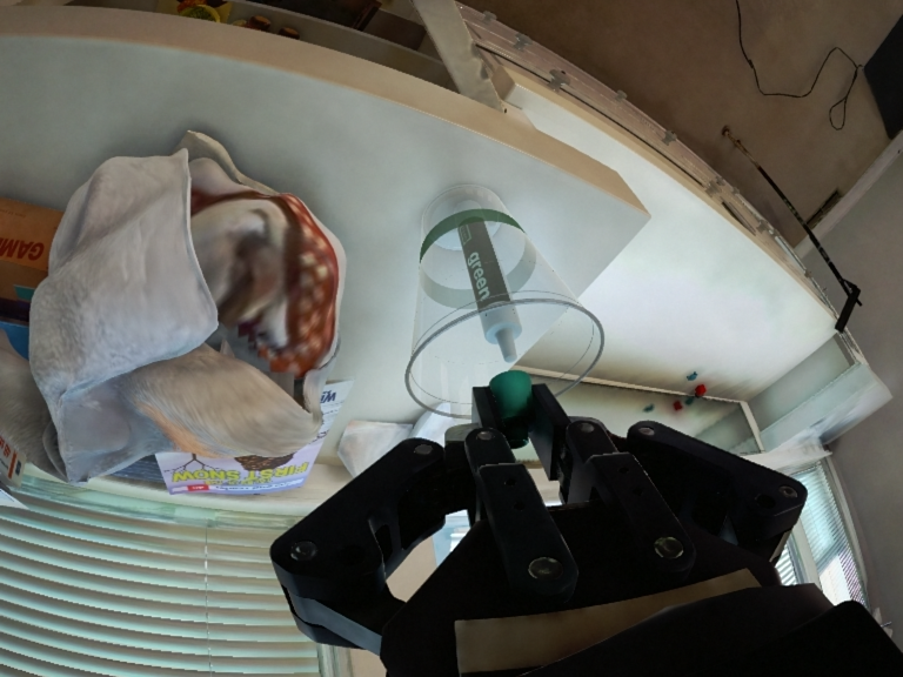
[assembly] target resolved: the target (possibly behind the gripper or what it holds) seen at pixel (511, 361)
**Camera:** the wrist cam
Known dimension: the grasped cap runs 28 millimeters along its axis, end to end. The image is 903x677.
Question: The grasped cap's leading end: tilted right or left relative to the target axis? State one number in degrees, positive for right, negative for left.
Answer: 8
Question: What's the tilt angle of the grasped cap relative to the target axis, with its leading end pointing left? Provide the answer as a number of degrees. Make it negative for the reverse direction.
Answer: -8
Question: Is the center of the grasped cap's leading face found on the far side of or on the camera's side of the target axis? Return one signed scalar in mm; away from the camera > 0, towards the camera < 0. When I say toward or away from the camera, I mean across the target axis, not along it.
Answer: -10
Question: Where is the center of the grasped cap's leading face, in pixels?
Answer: (509, 380)
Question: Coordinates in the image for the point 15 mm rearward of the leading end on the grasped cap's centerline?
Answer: (512, 414)
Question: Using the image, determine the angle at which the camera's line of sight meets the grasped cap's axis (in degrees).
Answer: 59
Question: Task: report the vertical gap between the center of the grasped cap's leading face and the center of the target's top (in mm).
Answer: 15
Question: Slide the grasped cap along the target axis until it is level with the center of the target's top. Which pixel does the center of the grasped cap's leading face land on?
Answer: (501, 351)
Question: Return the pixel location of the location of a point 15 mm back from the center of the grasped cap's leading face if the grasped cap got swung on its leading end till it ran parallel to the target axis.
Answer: (518, 413)
